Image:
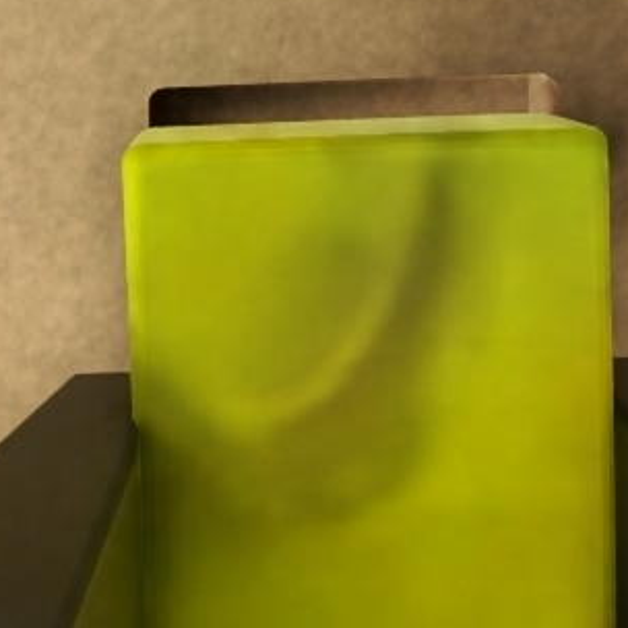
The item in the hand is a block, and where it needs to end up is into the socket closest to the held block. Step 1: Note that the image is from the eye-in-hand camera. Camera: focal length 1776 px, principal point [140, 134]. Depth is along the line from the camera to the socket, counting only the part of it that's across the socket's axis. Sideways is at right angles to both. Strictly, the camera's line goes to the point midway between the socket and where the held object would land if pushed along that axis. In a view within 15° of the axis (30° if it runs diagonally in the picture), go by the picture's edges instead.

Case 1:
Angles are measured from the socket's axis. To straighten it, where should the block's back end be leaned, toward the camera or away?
It should be leaned away from the camera.
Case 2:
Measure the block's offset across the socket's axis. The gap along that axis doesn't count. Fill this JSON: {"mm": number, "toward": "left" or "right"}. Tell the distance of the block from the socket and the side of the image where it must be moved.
{"mm": 1.7, "toward": "right"}
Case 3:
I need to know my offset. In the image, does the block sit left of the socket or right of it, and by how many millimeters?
Left of it, 1.7 mm
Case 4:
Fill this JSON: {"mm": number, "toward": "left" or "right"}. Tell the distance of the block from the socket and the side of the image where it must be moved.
{"mm": 1.7, "toward": "right"}
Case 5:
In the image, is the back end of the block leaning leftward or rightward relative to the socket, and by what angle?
Rightward, 2°
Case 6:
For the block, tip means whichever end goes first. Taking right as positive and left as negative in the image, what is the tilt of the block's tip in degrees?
-2°
